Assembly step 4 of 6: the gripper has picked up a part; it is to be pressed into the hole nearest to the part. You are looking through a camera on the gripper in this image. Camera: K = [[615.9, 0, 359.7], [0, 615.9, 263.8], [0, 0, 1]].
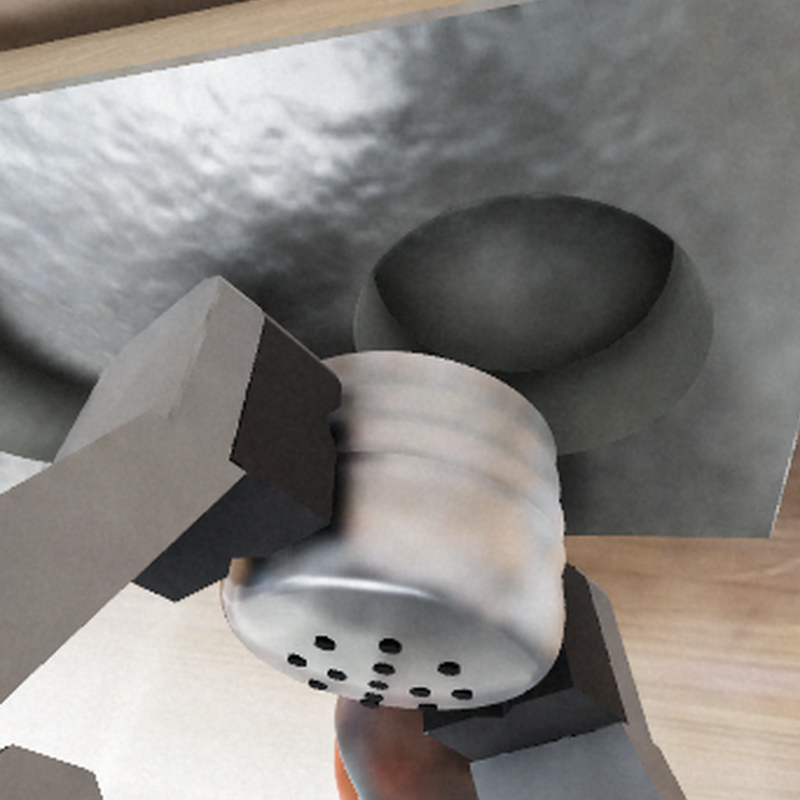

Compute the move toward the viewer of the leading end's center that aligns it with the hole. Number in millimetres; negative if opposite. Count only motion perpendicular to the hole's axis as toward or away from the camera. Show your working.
Leading end at (402, 453), hole at (523, 345)
Gap along the axis ≈ 2.2 mm
Pushed straight in, it lands at (404, 437)
Its miss has a component of 97.2 px away from the viewer
Scale that way ≈ 6.62 px/mm
Offset = 97.2 / 6.62 = 14.7 mm
So: 14.7
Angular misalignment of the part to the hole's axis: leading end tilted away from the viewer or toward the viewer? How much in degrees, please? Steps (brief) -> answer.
If it were straight, the part would be seen about 52° from end-on
It's seen about 56° from end-on
Its back end leans 56 - 52 = 4° away from the viewer, so its leading end points toward the viewer
So: toward, 4°
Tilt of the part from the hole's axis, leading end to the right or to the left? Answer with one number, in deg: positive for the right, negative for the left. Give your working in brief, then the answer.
Leading end at (402, 453)
20 mm back along its center line: (381, 652)
If it were straight, that would be at (381, 645)
The difference has a component of 0.8 px to the left
At about 11.65 px/mm, that's 0.8 / 11.65 = 0.1 mm
Its back end leans asin(0.1 / 20) = 0° that way
So: 0
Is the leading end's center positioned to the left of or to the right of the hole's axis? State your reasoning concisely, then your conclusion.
Leading end at (402, 453), hole at (523, 345)
Gap along the axis ≈ 2.2 mm
Pushed straight in, it lands at (404, 437)
Its miss has a component of 116.1 px to the left
Scale that way ≈ 9.58 px/mm
Offset = 116.1 / 9.58 = 12.1 mm
So: left
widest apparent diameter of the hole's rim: 360 px
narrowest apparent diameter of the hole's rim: 262 px
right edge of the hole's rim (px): (708, 353)
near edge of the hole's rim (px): (538, 193)
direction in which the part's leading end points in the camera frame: [0.14, -0.63, 0.77]
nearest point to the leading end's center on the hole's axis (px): (524, 361)
